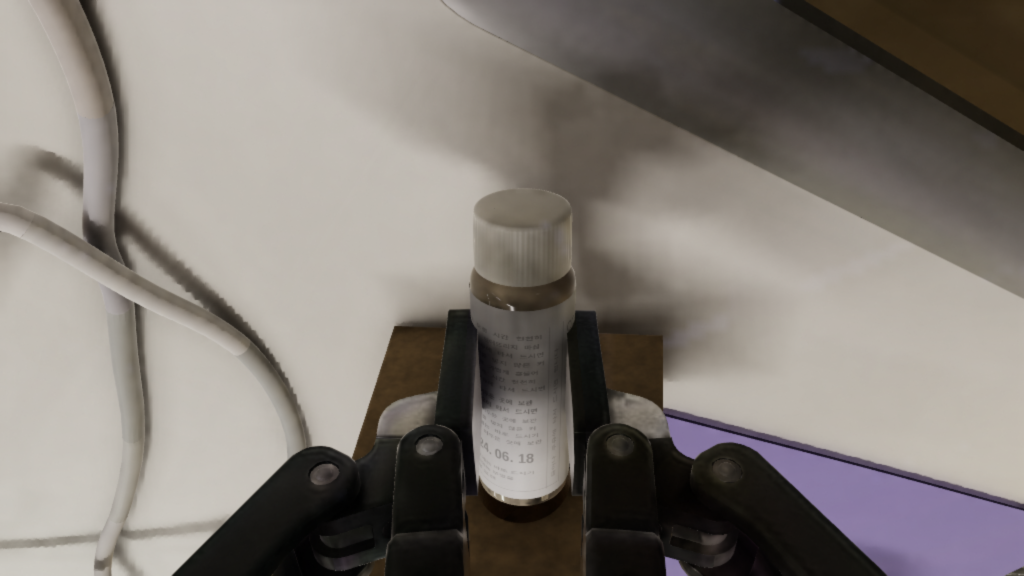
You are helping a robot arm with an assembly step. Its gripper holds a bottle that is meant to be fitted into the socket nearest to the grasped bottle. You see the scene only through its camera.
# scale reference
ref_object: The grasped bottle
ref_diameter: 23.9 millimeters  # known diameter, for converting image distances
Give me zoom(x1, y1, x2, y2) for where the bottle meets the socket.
zoom(230, 46, 760, 576)
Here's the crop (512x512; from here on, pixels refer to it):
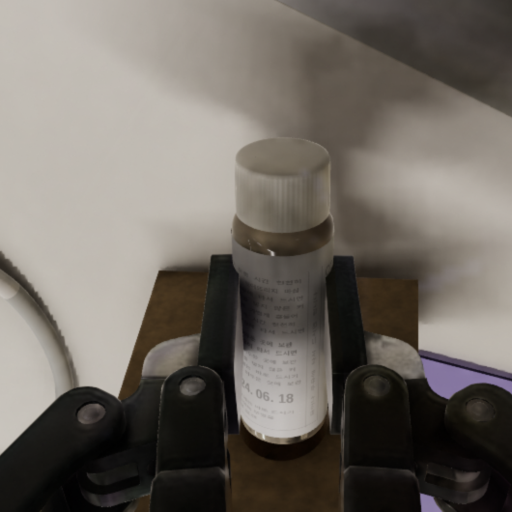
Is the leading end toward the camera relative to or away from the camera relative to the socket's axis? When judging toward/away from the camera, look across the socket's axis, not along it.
Toward
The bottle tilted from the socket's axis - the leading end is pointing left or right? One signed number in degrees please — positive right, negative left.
-7
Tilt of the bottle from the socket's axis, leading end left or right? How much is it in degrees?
Left, 7°
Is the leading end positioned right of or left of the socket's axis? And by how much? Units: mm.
0 mm
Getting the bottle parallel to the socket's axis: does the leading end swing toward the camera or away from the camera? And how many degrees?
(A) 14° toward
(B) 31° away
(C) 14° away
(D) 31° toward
C
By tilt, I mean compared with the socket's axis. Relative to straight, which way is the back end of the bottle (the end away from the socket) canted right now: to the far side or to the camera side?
Far side
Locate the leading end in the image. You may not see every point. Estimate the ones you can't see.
(283, 414)
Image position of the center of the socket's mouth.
(283, 418)
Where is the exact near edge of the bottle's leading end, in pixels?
(290, 447)
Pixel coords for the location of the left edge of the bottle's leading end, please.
(240, 418)
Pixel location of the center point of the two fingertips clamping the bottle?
(282, 284)
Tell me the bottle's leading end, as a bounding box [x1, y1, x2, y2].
[240, 385, 325, 447]
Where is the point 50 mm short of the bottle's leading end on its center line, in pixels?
(282, 261)
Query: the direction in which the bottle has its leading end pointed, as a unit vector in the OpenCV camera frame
[0.01, 0.86, 0.51]
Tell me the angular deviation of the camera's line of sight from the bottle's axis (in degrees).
45°
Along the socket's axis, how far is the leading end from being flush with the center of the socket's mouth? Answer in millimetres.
5 mm
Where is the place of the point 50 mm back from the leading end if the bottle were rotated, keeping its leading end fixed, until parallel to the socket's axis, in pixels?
(262, 300)
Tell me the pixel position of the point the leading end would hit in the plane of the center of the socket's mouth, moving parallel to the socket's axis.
(284, 423)
